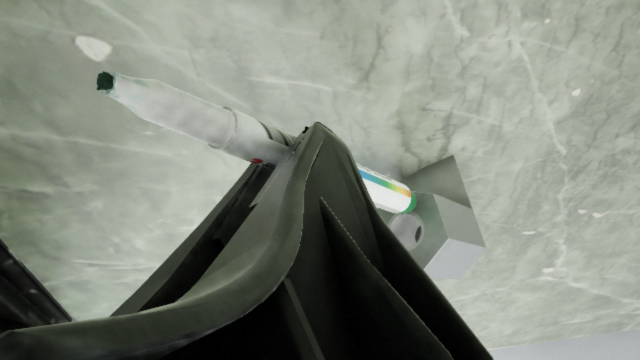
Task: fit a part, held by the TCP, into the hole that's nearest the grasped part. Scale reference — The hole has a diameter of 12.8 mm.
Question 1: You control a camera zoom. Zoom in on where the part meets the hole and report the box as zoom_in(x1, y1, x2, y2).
zoom_in(320, 130, 480, 290)
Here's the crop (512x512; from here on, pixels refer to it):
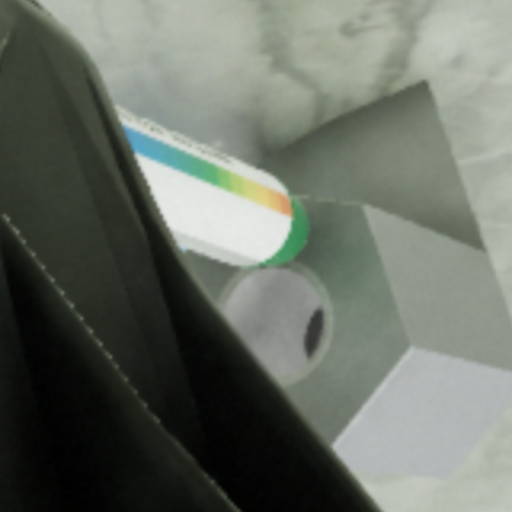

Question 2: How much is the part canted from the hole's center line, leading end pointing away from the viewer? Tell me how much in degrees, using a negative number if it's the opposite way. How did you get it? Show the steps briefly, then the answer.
Leading end at (274, 229)
20 mm back along its center line: (197, 198)
If it were straight, that would be at (192, 201)
The difference has a component of 3.6 px toward the viewer
At about 8.17 px/mm, that's 3.6 / 8.17 = 0.4 mm
Its rear end leans asin(0.4 / 20) = 1° that way, so its leading end points away from the viewer
Answer: 1

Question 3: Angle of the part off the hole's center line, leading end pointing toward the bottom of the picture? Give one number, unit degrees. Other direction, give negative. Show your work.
Leading end at (274, 229)
20 mm back along its center line: (197, 198)
If it were straight, that would be at (192, 201)
The difference has a component of 4.2 px toward the top of the picture
At about 9.36 px/mm, that's 4.2 / 9.36 = 0.4 mm
Its rear end leans asin(0.4 / 20) = 1° that way, so its leading end points toward the bottom of the picture
Answer: 1

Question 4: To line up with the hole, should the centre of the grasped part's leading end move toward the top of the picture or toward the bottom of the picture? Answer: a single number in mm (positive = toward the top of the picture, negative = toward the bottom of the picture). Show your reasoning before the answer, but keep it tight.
Leading end at (274, 229), hole at (272, 322)
Gap along the axis ≈ 2.3 mm
Pushed straight in, it lands at (283, 232)
Its miss has a component of 89.4 px toward the top of the picture
Scale that way ≈ 8.57 px/mm
Offset = 89.4 / 8.57 = 10.4 mm
Answer: -10.4
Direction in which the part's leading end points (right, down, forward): [0.54, 0.20, 0.82]
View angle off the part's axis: 26°
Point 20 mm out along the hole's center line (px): (190, 302)
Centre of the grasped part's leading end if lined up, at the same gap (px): (263, 320)
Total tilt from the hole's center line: 2°
